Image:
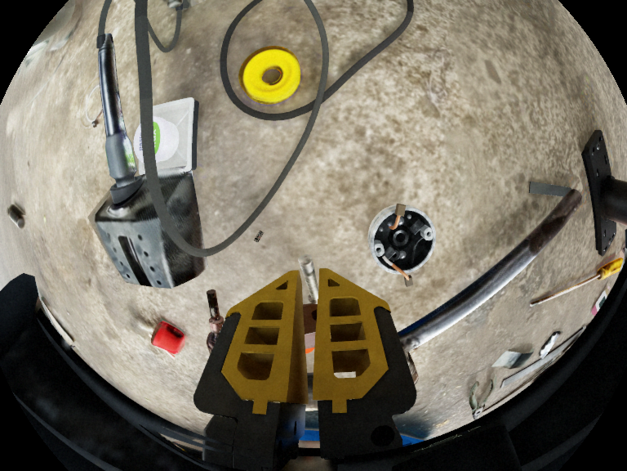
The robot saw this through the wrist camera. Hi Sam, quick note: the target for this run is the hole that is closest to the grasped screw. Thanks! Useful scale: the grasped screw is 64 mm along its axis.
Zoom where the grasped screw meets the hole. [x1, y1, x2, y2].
[270, 250, 370, 350]
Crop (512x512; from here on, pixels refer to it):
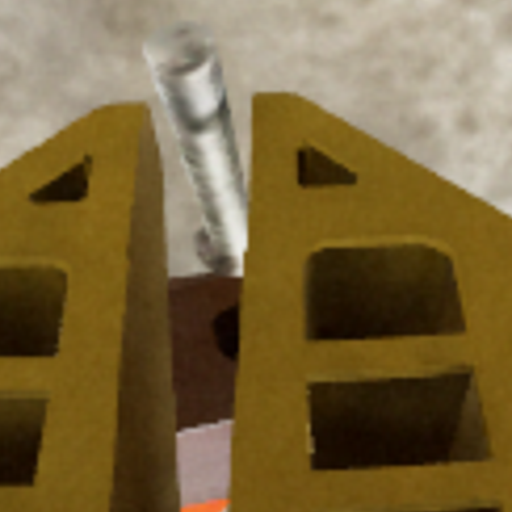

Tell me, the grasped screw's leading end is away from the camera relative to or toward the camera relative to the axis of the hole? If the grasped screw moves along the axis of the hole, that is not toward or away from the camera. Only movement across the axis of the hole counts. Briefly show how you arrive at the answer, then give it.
Leading end at (235, 248), hole at (255, 331)
Gap along the axis ≈ 29.6 mm
Pushed straight in, it lands at (259, 343)
Its miss has a component of 13.1 px toward the camera
Scale that way ≈ 6.27 px/mm
Offset = 13.1 / 6.27 = 2.1 mm
Answer: Toward

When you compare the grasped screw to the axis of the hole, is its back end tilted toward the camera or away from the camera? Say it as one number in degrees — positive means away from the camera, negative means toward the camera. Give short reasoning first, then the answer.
If it were straight, the grasped screw would be seen about 29° from end-on
It's seen about 14° from end-on
Its back end leans 29 - 14 = 15° toward the camera, so its leading end points away from the camera
Answer: -15

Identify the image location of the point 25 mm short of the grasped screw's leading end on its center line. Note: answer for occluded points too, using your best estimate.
(220, 192)

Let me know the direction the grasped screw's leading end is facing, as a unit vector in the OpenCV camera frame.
[0.07, 0.48, 0.88]

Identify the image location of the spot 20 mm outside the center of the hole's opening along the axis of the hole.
(240, 269)

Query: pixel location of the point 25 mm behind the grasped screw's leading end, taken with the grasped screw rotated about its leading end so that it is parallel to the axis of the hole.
(208, 136)
